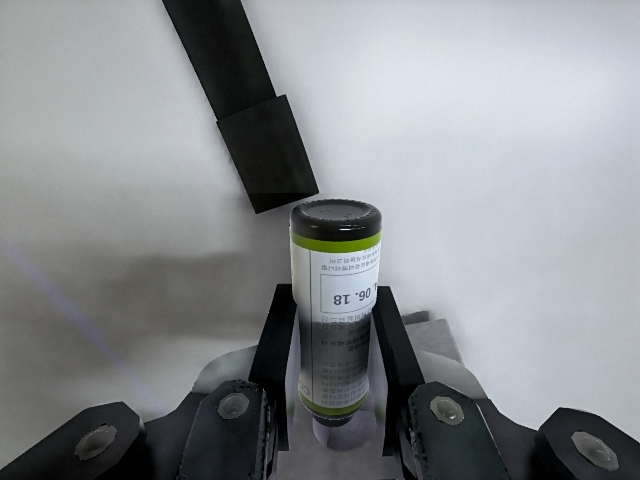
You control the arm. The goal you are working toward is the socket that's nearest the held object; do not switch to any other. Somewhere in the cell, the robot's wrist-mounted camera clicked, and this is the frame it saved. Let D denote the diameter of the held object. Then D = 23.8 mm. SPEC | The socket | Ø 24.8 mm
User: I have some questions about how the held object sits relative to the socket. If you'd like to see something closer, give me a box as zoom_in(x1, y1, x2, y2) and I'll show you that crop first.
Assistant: zoom_in(90, 140, 430, 480)
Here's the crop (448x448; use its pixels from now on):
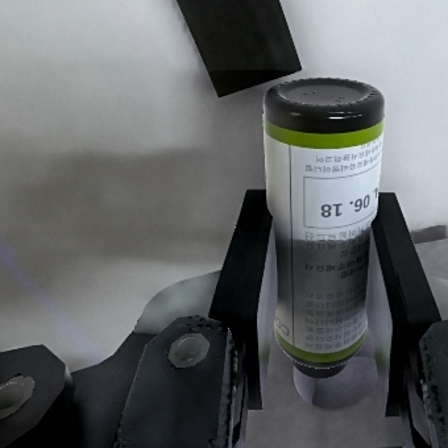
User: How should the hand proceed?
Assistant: Tilt the held object's tail end 18° left and 7° away from the camera, pivoting on its leading end. Move the held object 2.9 mm right and 1.2 mm towards the camera. Then guide it straight in.
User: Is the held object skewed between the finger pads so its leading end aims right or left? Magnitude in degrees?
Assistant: 0°
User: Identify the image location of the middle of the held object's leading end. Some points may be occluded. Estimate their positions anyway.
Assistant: (319, 348)
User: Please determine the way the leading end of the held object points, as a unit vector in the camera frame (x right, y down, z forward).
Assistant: [0.00, 0.93, 0.38]
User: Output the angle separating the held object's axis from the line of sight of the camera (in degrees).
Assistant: 39°
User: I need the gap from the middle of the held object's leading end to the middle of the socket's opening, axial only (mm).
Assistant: 5.3 mm
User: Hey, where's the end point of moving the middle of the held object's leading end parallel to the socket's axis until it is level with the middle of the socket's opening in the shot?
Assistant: (325, 362)
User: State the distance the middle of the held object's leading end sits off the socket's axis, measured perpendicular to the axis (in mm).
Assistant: 3.2 mm
